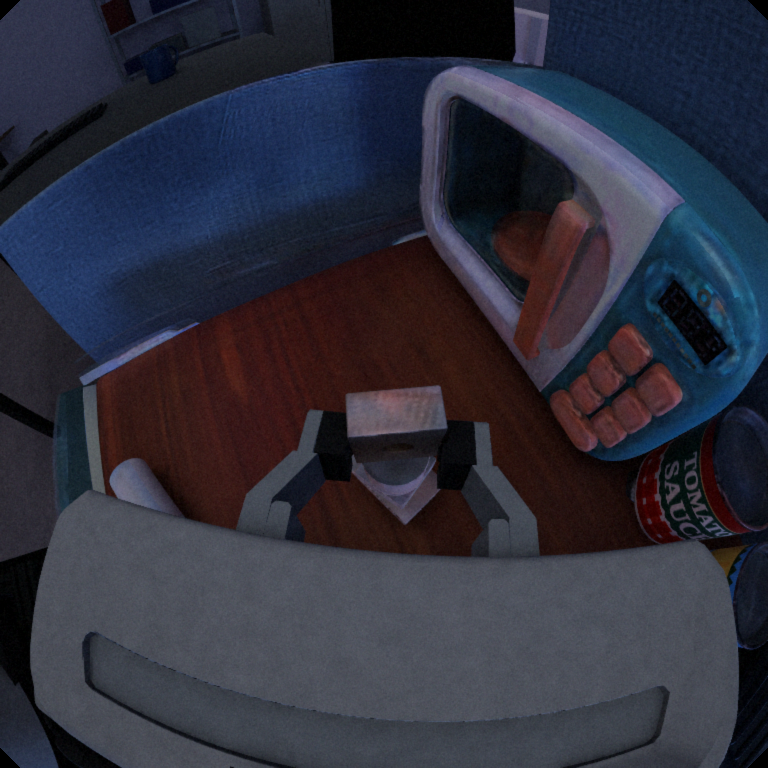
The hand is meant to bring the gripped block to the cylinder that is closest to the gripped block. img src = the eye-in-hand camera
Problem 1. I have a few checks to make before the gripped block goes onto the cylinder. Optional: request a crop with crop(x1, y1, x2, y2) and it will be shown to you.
crop(340, 370, 470, 500)
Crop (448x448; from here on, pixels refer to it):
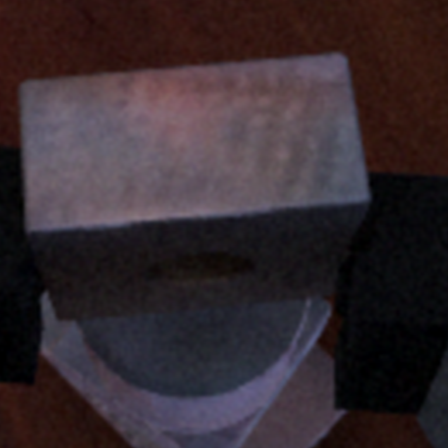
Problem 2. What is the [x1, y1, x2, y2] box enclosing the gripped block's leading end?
[48, 170, 334, 323]
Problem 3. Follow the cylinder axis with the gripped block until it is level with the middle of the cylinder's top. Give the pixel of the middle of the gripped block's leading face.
(190, 284)
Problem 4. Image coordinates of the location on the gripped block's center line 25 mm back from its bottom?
(191, 156)
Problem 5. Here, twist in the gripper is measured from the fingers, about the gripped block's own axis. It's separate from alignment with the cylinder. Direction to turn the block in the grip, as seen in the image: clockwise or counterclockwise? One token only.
clockwise
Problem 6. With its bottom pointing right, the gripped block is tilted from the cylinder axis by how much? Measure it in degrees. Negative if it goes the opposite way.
-1
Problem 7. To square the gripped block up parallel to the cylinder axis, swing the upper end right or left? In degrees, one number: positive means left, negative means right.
+1
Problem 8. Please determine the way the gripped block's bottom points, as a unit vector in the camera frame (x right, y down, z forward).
[0.02, 0.46, 0.89]
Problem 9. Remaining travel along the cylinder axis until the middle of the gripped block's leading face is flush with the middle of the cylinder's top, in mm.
Unclear from nearly end-on: roughly 5 to 21 mm. A look from the side would help.
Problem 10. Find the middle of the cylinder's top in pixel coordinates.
(189, 281)
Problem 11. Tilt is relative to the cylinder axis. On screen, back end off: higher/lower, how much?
Higher, 2°
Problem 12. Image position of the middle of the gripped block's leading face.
(189, 246)
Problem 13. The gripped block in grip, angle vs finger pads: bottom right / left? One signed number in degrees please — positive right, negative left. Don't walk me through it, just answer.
0
